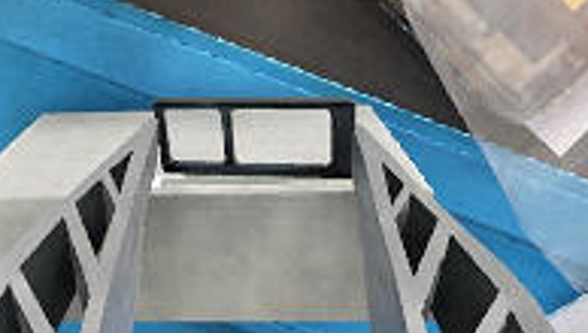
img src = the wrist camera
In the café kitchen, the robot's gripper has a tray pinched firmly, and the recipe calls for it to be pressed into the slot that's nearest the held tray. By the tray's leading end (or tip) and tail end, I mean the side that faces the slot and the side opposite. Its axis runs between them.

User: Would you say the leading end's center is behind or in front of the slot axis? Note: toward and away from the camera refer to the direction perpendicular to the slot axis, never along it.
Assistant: in front

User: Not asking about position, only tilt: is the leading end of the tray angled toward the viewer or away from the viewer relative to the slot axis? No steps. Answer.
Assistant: away

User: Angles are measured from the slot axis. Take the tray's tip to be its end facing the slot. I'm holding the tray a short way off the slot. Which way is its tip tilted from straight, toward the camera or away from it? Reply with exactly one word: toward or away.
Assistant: away

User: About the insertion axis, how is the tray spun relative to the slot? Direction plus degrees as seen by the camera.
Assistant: CW 4.1°

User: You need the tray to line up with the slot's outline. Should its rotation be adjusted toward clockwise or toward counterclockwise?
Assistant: It should be adjusted toward counterclockwise.
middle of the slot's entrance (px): (259, 180)
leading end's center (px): (257, 175)
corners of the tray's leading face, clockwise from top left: (164, 171), (355, 174), (355, 179), (163, 176)
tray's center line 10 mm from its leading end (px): (255, 123)
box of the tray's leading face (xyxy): [163, 171, 355, 179]
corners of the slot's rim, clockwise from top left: (161, 177), (358, 173), (363, 182), (159, 186)
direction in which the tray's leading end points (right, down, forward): [0.10, 0.87, 0.49]
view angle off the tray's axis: 53.6°
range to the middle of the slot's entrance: 17.2 cm
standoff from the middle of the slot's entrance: 5.7 mm
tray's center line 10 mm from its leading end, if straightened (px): (255, 114)
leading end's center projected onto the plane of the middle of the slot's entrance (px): (258, 209)
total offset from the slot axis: 18.1 mm
